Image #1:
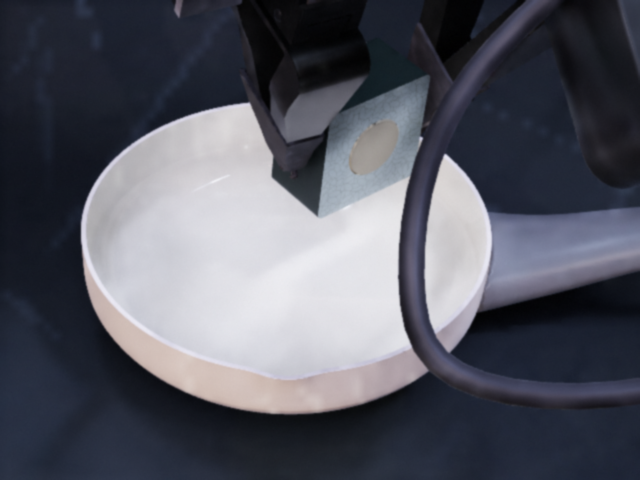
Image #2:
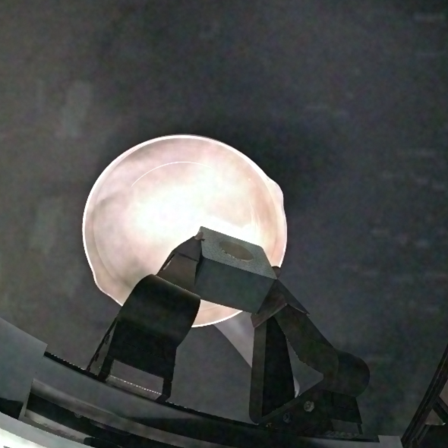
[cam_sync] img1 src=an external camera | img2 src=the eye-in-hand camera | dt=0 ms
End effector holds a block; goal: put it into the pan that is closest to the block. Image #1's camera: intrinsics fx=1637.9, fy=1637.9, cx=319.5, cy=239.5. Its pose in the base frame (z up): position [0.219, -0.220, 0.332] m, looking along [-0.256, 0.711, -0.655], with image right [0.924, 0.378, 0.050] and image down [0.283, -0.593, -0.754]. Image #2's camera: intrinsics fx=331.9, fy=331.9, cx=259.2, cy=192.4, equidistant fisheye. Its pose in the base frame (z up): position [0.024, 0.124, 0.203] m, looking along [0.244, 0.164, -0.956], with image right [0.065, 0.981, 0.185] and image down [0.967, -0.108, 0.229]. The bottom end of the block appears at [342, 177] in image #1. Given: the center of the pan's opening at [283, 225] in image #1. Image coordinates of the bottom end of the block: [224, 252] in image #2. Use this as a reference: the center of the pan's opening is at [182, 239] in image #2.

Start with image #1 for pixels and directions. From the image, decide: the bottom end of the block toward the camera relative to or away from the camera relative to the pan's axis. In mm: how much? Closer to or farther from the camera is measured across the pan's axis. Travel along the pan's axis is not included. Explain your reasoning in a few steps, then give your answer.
Image #1: leading end at [342, 177], pan at [283, 225]
Image #2: leading end at [224, 252], pan at [182, 239]
Let g be the gap along the axis, d the offset away from image #1's camera, and s the offset to the right in image #1
s ≈ 16.1 mm
In image #1 it looks 14.5 mm out along the axis: 0.76 g + 0.65 d - 0.01 s = 14.5
In image #2 it looks 23.7 mm across the axis (right is positive): 0.84 d + 0.55 s = 23.7
Solving: g = 4.2 mm, d = 17.7 mm
Final answer: away, 17.7 mm
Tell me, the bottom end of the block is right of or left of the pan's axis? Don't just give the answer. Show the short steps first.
Leading end at [342, 177], pan at [283, 225]
Gap along the axis ≈ 4.2 mm
Pushed straight in, it lands at [341, 188]
Its miss has a component of 56.0 px right
Scale that way ≈ 3.48 px/mm
Offset = 56.0 / 3.48 = 16.1 mm
Final answer: right
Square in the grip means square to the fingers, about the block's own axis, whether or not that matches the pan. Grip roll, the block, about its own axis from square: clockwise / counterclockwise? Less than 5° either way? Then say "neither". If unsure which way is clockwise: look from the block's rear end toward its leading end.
counterclockwise
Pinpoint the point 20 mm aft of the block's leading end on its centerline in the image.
[350, 123]
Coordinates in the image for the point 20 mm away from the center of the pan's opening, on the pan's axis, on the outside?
[286, 169]
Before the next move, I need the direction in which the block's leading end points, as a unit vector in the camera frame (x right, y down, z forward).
[-0.10, 0.74, 0.66]
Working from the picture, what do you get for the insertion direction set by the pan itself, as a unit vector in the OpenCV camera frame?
[-0.05, 0.75, 0.66]
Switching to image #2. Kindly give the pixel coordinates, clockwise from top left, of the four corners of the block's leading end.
[200, 225], [262, 246], [247, 277], [186, 258]
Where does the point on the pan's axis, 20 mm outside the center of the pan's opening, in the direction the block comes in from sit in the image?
[181, 254]
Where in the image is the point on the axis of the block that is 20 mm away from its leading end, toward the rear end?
[228, 270]
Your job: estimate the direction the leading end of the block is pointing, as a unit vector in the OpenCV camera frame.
[-0.19, -0.27, 0.94]
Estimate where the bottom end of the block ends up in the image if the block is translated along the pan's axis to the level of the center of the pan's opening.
[223, 249]
